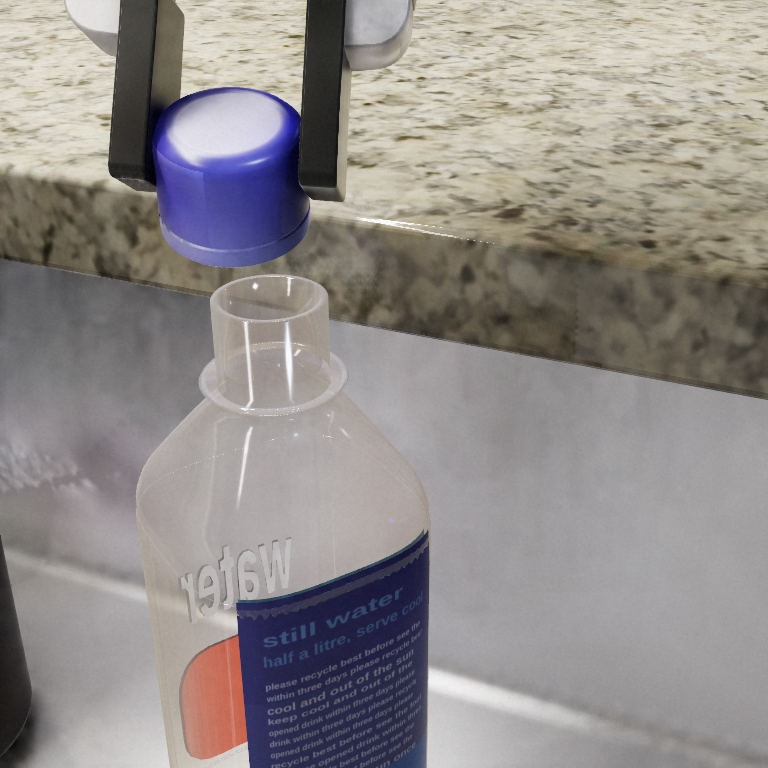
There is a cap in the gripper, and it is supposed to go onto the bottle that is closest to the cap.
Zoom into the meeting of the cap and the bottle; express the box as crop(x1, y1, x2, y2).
crop(60, 0, 450, 390)
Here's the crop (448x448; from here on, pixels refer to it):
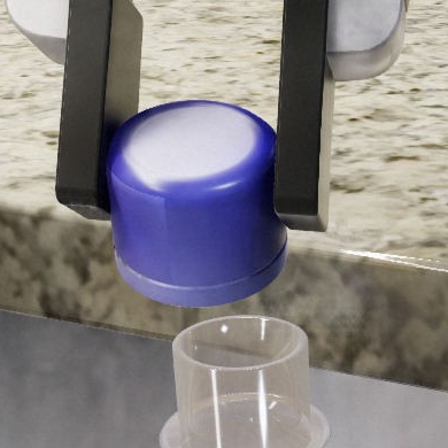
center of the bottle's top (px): (240,342)
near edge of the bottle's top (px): (243,371)
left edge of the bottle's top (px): (172,346)
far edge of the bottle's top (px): (238,315)
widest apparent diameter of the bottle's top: 136 px
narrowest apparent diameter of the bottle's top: 56 px
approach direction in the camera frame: [0.01, 0.88, 0.48]
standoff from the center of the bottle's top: 18.1 mm
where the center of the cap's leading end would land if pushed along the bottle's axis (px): (208,345)
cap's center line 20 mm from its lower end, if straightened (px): (194,143)
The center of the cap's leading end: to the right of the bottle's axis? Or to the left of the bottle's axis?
left
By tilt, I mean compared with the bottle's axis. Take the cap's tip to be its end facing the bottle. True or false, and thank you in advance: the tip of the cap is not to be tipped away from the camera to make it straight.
True
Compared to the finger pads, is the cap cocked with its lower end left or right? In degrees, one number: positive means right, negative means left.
-1
